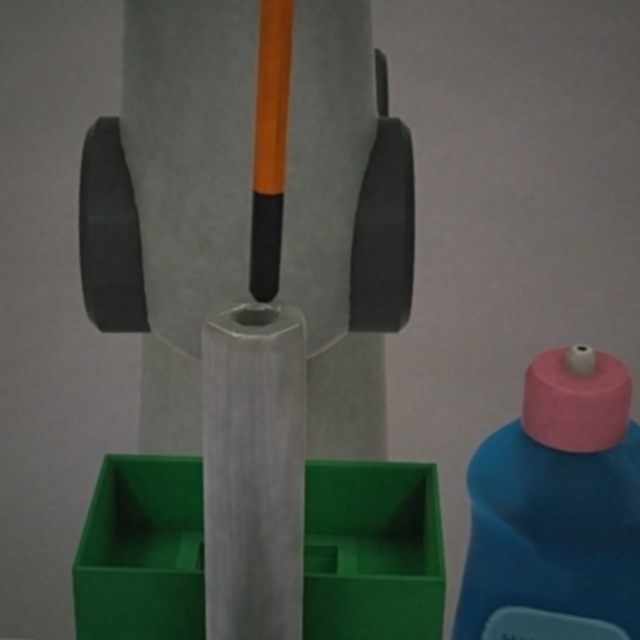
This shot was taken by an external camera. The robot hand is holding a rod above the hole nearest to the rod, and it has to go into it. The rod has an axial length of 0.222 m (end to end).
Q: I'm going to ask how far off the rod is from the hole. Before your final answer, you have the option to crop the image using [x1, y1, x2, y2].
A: [200, 210, 350, 360]
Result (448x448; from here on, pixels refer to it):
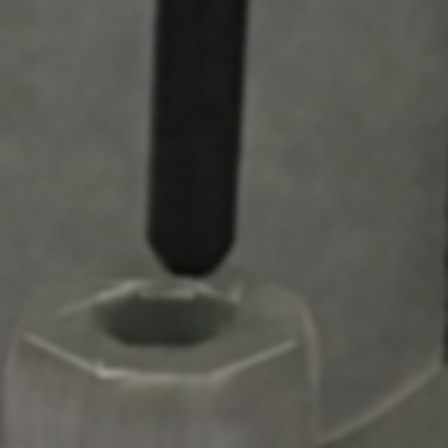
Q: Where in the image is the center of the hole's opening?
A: [163, 314]
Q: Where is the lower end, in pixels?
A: [190, 270]
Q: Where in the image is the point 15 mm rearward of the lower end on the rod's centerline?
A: [198, 91]
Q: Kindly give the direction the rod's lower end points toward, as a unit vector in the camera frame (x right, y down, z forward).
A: [-0.06, 0.90, 0.43]
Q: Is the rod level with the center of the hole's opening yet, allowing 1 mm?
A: no
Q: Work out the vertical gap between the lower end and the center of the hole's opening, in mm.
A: 3.0 mm
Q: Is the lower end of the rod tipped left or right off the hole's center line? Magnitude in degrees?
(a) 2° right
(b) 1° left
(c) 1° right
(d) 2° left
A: d
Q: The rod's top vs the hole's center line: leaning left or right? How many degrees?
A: right, 2°
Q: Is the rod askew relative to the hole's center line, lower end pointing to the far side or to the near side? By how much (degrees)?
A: near side, 1°
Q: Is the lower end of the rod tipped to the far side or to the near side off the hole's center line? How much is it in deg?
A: near side, 1°
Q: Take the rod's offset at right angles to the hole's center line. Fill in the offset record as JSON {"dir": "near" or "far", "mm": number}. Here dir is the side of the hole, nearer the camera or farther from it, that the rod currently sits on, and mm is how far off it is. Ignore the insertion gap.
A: {"dir": "far", "mm": 1.6}
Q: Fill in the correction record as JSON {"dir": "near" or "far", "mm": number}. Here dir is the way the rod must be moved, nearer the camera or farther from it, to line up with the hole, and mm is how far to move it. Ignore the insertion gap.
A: {"dir": "near", "mm": 1.6}
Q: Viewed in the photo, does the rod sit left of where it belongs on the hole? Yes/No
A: No
